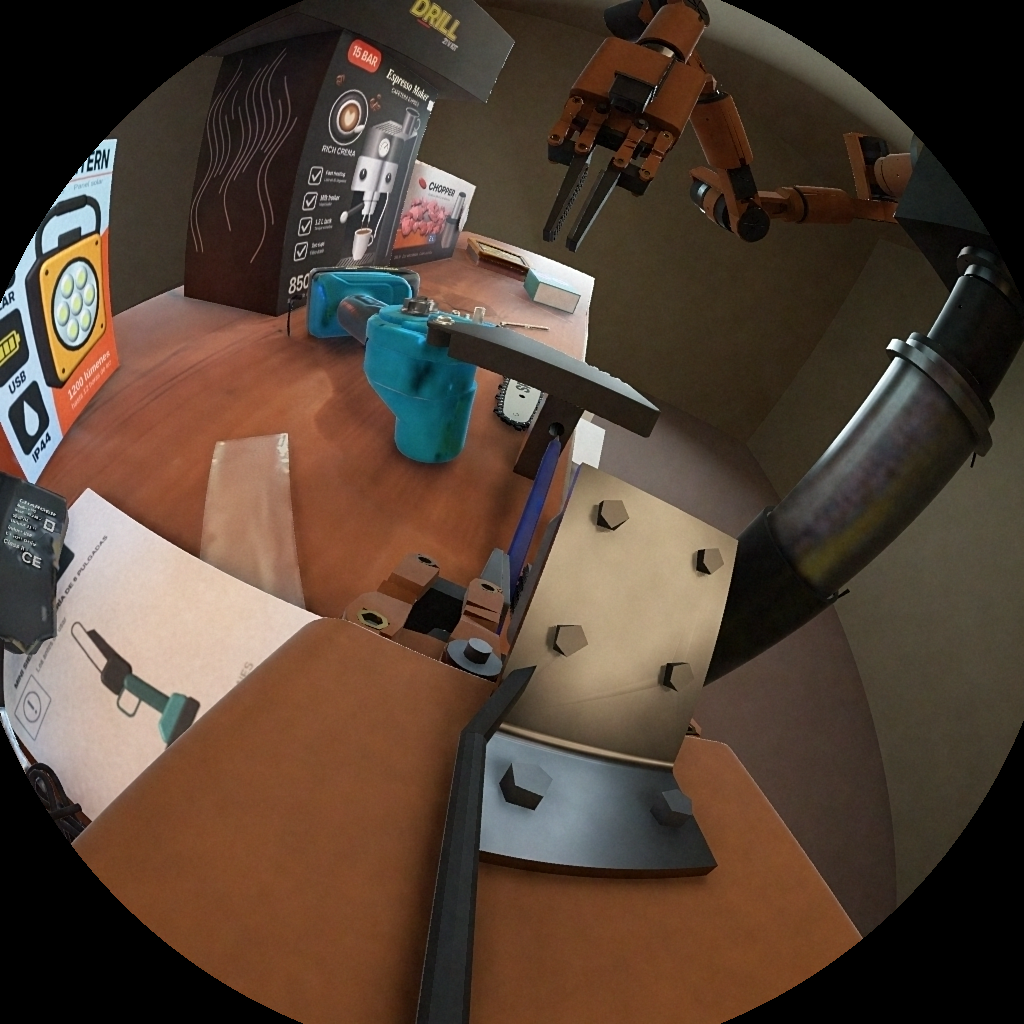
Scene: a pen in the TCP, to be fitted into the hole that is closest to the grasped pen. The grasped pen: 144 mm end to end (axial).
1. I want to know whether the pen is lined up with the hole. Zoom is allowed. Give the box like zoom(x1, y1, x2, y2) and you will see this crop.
zoom(490, 380, 590, 480)
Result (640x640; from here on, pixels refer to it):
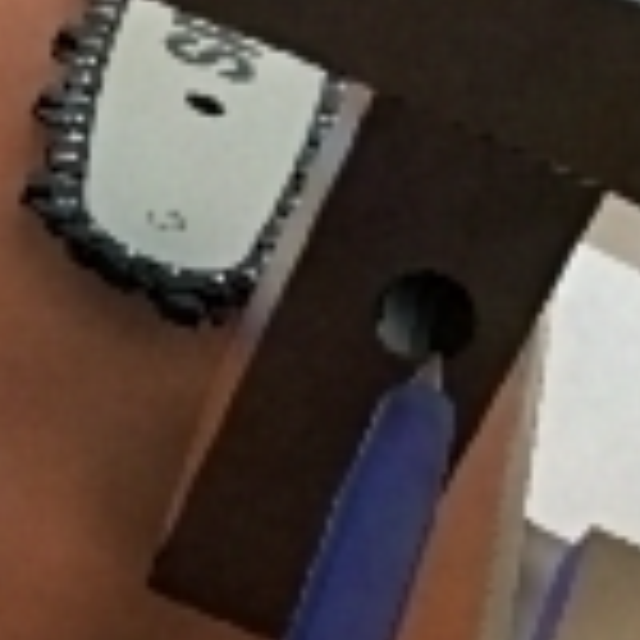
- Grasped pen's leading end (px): (435, 357)
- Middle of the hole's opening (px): (426, 317)
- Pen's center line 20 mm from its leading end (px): (394, 495)
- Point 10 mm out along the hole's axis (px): (416, 365)
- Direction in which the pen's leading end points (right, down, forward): [0.27, -0.78, 0.57]
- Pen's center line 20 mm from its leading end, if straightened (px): (414, 465)
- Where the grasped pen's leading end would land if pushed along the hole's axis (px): (442, 320)
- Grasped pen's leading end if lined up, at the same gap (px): (418, 354)
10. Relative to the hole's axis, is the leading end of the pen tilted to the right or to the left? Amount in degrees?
4° right
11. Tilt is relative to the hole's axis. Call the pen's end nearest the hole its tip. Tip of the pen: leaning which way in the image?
Right
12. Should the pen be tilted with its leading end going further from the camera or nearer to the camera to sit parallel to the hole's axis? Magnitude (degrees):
12° further
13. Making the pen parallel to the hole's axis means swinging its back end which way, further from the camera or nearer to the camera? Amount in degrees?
12° nearer
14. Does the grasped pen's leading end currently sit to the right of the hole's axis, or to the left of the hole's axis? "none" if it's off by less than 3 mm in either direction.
none
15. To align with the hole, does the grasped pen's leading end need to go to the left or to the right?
Left
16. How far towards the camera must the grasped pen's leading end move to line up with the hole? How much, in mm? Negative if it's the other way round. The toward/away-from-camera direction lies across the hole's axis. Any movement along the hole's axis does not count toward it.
0.0
